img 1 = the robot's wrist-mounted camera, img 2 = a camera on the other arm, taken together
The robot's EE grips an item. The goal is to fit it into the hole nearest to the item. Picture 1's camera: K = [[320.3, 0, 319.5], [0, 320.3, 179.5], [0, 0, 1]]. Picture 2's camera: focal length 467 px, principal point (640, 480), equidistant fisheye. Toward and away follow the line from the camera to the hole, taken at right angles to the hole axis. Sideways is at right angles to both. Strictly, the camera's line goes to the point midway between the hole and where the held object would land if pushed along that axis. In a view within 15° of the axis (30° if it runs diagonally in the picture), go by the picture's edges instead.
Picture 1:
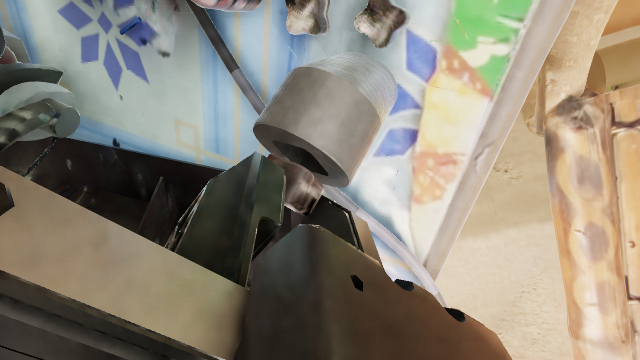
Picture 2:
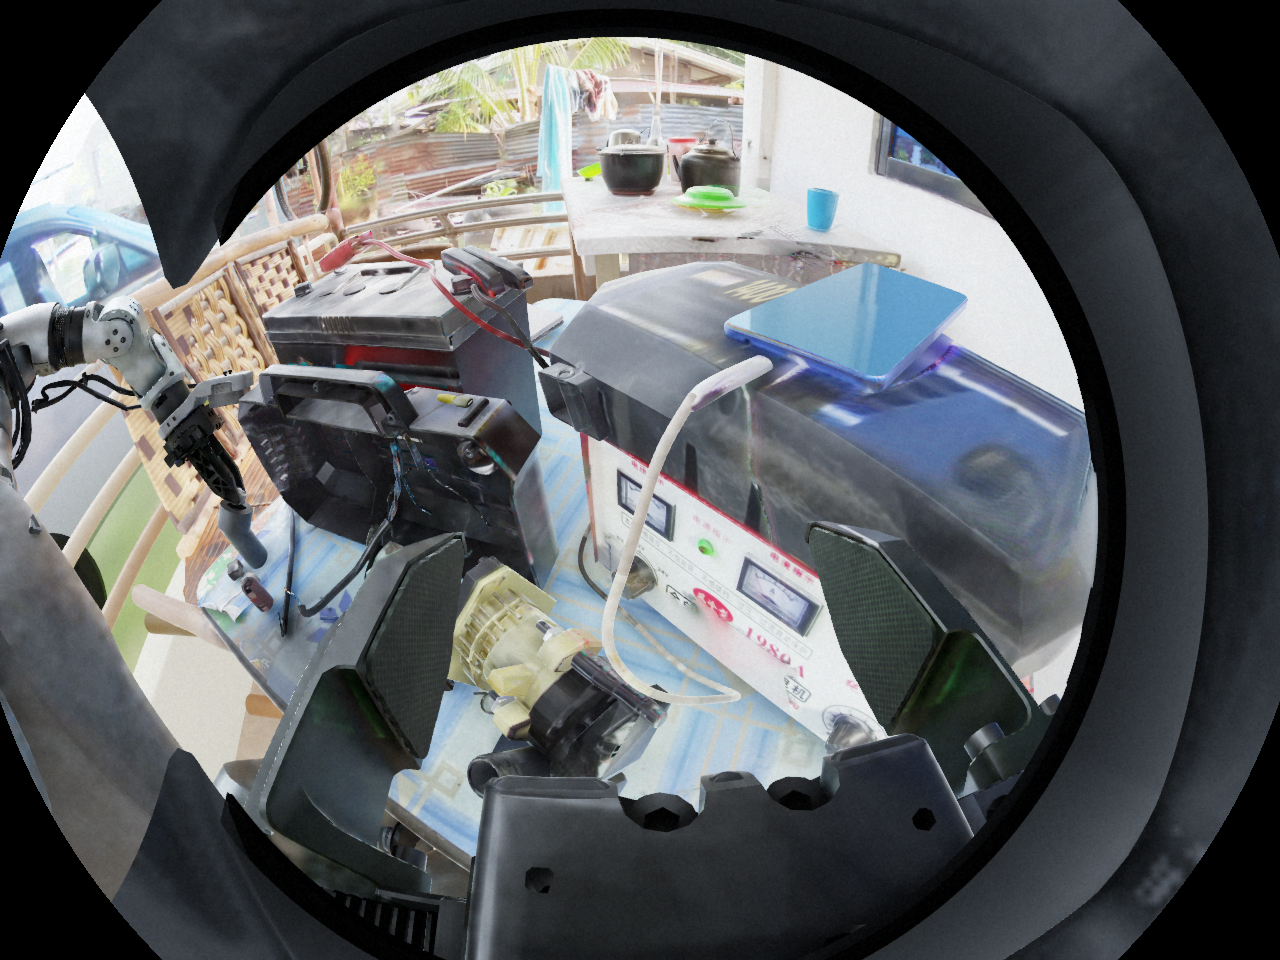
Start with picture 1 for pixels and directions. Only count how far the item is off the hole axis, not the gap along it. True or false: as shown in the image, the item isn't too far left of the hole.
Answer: True
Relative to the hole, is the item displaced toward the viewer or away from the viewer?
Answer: Toward the viewer
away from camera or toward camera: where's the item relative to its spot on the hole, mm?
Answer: toward camera, 2.4 mm
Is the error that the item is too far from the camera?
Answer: No
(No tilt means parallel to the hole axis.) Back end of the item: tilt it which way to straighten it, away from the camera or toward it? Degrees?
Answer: Toward the camera, 4°
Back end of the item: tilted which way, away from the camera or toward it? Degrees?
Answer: Away from the camera, 4°
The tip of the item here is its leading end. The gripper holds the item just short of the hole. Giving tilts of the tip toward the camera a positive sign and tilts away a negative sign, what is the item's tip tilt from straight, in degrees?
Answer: +4°
